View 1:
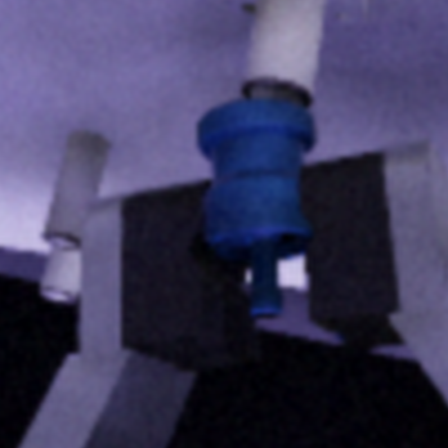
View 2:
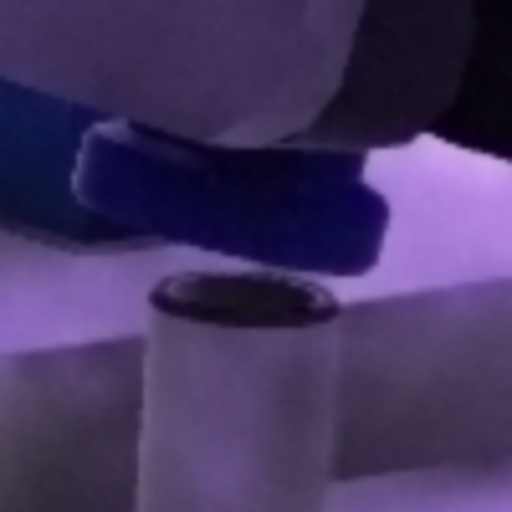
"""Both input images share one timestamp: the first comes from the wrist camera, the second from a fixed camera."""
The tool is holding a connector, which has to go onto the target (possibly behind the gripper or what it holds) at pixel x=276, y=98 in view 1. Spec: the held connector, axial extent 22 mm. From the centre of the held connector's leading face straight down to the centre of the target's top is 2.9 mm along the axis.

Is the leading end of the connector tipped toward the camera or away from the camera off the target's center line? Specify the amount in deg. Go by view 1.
0 deg
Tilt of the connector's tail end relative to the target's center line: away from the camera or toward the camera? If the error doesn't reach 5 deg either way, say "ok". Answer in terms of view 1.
ok
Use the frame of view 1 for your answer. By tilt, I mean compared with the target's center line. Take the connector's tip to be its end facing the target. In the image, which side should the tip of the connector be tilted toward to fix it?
Right
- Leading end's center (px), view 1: [255, 120]
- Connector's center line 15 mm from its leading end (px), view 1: [263, 250]
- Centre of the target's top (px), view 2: [245, 292]
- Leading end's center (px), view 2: [221, 235]
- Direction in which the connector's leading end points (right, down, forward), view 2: [-0.24, 0.96, 0.10]
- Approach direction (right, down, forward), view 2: [-0.06, 0.98, 0.21]
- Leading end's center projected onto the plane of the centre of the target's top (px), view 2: [217, 299]
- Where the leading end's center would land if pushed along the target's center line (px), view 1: [259, 97]
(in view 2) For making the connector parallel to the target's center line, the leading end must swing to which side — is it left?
No
